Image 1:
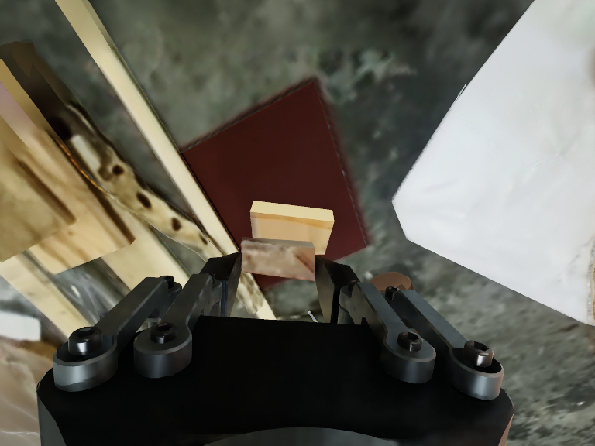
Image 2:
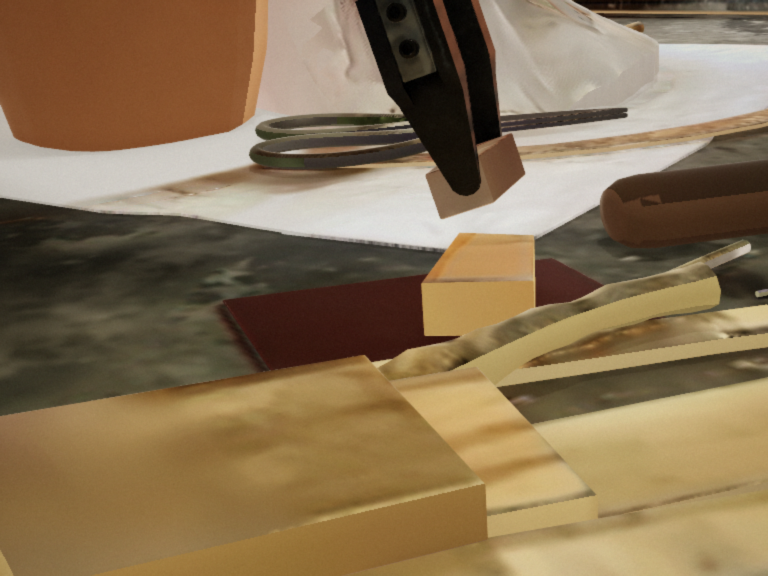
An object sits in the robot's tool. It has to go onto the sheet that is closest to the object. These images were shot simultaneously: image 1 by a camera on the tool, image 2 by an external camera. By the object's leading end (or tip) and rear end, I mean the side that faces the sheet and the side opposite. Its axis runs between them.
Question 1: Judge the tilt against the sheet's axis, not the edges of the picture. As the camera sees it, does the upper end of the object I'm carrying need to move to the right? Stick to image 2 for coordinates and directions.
Yes

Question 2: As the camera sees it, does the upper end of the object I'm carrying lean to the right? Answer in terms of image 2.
No

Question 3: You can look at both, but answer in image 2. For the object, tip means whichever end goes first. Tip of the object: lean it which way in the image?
Left

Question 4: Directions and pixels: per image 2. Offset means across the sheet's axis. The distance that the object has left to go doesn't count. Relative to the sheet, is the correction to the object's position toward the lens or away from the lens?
Away from the lens

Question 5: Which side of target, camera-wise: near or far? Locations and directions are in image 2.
Near.

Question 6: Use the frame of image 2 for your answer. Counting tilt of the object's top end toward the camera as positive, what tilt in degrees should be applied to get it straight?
7°

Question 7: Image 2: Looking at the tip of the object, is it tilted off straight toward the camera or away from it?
Toward

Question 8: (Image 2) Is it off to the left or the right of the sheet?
right
